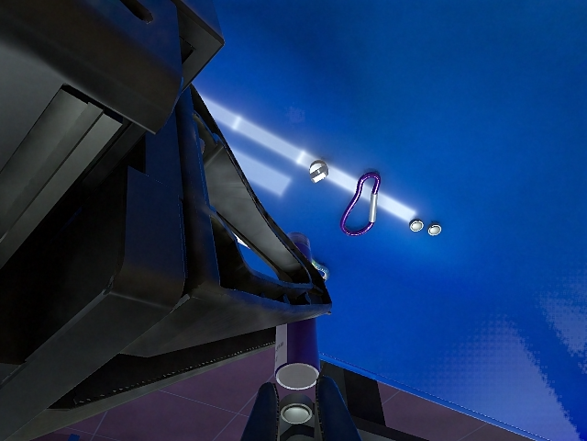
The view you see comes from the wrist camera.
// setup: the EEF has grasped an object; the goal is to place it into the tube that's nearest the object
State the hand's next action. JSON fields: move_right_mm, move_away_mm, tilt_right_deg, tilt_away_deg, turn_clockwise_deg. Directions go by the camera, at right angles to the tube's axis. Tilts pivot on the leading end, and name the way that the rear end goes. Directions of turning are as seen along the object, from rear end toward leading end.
{"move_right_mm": 0.5, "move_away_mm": -1.7, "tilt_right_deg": -1, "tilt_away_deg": 6, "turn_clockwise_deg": 0}
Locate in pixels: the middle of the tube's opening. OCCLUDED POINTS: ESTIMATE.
(297, 376)
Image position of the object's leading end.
(296, 403)
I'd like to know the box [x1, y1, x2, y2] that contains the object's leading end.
[279, 392, 312, 413]
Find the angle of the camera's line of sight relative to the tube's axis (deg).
56.8°
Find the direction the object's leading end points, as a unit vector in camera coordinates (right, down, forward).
[-0.01, -0.47, 0.88]
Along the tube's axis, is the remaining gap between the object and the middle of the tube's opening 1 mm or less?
No
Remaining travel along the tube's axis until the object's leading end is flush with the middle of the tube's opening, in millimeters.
6.7 mm
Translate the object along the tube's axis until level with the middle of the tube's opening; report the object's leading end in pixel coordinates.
(296, 380)
